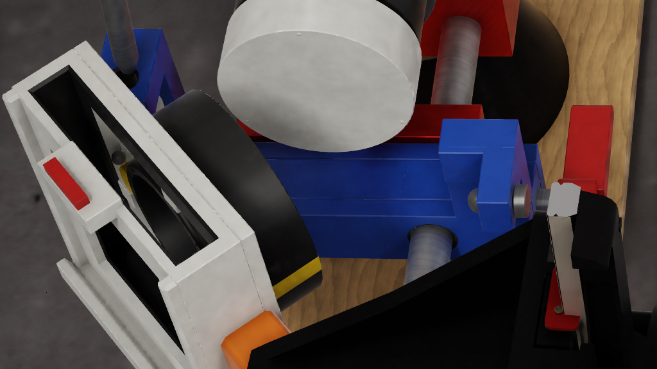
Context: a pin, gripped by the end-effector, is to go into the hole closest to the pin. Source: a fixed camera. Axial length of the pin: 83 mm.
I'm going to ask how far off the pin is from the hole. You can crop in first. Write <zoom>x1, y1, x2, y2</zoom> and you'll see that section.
<zoom>60, 0, 170, 110</zoom>
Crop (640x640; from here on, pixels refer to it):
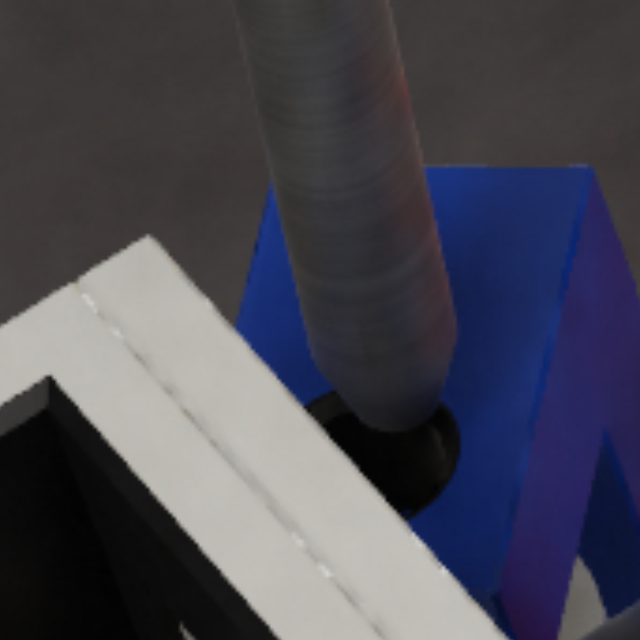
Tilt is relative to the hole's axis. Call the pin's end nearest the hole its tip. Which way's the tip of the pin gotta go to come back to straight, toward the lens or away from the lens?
Toward
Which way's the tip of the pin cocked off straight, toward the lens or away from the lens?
Away
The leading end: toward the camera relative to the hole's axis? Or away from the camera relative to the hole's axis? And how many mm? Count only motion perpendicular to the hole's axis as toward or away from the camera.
1.9 mm away
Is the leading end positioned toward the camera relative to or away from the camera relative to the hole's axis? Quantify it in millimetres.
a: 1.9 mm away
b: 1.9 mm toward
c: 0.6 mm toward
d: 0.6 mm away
a
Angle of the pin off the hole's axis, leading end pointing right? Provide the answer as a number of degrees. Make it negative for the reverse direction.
-5
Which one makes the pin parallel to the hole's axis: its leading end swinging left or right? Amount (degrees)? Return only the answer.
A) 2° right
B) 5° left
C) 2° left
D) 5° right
D
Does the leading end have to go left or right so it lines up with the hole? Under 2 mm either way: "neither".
Left
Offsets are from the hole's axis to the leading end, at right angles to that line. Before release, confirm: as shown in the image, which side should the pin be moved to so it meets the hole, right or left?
Left
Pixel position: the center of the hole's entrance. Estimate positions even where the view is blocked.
[363, 459]
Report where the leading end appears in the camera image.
[397, 401]
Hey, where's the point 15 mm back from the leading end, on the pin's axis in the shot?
[354, 202]
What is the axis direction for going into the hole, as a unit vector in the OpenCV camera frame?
[0.17, 0.59, 0.79]
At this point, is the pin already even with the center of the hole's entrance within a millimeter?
Yes
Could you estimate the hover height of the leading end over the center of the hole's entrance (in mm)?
0.9
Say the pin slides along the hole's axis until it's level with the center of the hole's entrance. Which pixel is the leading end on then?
[402, 413]
